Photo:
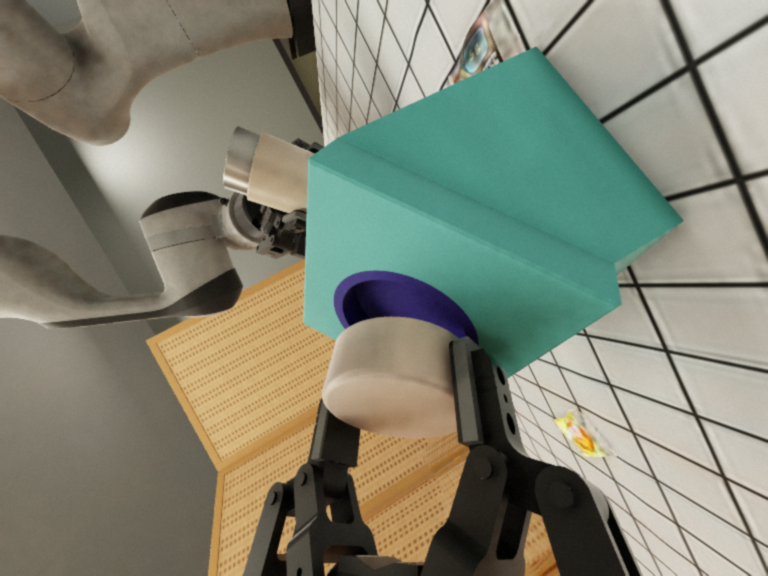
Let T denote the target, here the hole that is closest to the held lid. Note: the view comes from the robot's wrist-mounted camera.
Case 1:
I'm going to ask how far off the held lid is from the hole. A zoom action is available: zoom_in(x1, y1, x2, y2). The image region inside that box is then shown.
zoom_in(300, 180, 560, 440)
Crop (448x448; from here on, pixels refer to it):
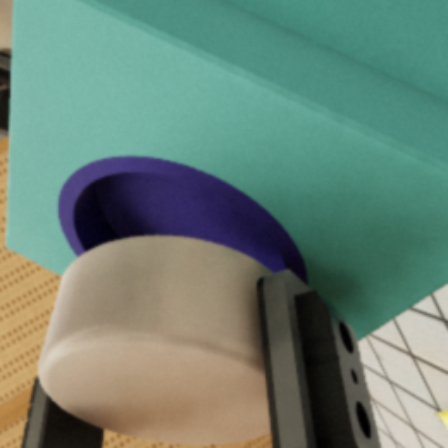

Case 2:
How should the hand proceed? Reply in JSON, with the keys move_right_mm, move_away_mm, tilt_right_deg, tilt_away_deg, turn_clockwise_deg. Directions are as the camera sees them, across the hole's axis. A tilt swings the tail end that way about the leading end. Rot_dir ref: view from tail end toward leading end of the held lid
{"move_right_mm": -5.9, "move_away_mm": 0.2, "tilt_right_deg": -15, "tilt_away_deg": 4, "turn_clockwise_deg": 0}
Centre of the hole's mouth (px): (173, 256)
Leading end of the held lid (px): (173, 306)
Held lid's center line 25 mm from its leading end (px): (164, 396)
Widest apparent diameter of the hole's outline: 228 px
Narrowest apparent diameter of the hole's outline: 128 px
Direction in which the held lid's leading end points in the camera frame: [0.12, -0.71, 0.69]
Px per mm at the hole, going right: 3.4
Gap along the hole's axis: 15 mm
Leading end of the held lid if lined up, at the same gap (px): (154, 298)
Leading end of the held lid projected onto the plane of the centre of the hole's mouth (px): (191, 264)
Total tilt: 16 degrees
